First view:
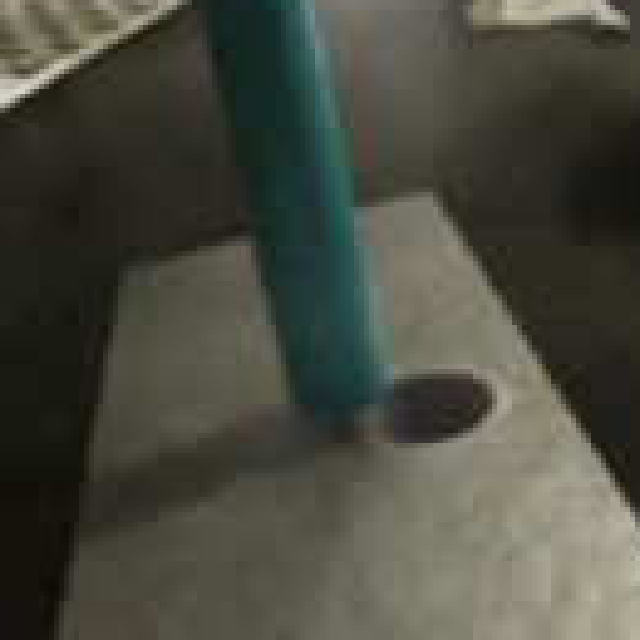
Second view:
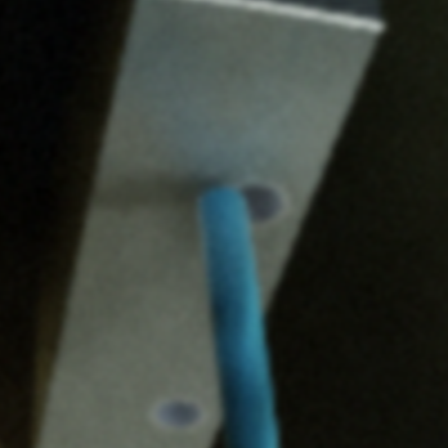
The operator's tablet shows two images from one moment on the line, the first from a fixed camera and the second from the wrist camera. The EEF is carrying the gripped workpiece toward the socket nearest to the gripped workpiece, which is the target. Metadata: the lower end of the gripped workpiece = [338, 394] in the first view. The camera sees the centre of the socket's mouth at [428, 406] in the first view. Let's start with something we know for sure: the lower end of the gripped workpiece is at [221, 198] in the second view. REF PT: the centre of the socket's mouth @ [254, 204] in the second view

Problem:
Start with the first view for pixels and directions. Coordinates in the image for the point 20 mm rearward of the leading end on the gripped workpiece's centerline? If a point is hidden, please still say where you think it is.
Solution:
[277, 114]
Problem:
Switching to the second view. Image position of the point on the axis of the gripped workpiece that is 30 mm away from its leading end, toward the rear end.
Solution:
[242, 366]
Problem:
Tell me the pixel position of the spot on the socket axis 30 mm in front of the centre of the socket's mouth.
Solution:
[263, 360]
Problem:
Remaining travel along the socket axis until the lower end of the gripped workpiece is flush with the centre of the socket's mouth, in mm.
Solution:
1 mm
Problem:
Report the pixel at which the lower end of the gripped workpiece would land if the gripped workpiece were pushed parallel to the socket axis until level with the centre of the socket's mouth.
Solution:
[220, 191]
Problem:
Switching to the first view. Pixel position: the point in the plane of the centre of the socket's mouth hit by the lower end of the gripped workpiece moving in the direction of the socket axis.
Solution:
[344, 412]
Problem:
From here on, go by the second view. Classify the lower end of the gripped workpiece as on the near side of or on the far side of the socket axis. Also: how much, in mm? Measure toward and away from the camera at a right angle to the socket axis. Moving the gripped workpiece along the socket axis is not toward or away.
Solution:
near side, 3 mm
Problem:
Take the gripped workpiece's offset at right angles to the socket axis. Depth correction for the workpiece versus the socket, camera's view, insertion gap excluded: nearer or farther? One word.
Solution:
farther
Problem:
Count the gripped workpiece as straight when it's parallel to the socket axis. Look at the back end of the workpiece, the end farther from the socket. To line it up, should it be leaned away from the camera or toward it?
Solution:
Toward it
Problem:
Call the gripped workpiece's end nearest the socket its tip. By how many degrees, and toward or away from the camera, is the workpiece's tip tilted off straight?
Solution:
5 degrees, toward the camera.
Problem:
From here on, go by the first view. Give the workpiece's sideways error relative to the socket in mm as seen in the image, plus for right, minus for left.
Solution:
-5 mm
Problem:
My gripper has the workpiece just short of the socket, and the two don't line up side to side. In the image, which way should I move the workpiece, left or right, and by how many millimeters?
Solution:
Right, 5 mm
